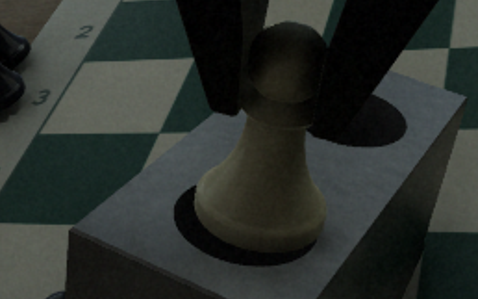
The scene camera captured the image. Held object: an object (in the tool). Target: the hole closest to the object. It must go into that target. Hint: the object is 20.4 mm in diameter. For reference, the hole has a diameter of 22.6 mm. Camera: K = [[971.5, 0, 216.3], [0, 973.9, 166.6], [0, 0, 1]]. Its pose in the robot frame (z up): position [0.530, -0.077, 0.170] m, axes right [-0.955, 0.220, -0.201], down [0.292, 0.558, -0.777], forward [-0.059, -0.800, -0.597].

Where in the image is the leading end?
(258, 215)
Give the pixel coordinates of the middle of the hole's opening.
(246, 219)
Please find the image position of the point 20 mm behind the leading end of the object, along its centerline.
(280, 103)
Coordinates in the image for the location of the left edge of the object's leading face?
(194, 202)
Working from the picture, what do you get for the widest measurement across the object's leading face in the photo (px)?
131
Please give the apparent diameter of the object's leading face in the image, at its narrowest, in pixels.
75
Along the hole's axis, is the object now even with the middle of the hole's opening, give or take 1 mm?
Yes
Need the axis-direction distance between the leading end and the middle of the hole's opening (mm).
0.1
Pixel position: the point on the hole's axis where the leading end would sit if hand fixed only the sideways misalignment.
(246, 219)
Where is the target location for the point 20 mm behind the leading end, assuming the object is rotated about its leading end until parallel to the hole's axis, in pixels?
(279, 103)
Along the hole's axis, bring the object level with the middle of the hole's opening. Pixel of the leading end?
(258, 215)
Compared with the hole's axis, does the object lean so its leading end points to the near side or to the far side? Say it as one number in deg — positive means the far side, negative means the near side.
0
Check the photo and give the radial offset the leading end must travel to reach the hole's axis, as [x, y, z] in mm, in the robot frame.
[2.1, 0.9, 0.7]
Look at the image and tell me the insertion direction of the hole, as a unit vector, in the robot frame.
[0.33, 0.00, -0.94]
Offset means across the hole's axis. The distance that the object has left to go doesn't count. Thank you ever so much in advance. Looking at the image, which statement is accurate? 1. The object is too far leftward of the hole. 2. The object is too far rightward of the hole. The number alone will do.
2
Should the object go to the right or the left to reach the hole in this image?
The left
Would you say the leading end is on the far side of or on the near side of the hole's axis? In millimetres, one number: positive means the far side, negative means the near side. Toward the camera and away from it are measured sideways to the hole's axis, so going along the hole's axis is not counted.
+1.6
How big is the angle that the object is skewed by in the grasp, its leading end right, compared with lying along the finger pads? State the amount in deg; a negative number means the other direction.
0
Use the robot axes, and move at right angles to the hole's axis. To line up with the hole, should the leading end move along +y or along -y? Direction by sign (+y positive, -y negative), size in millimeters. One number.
+0.9
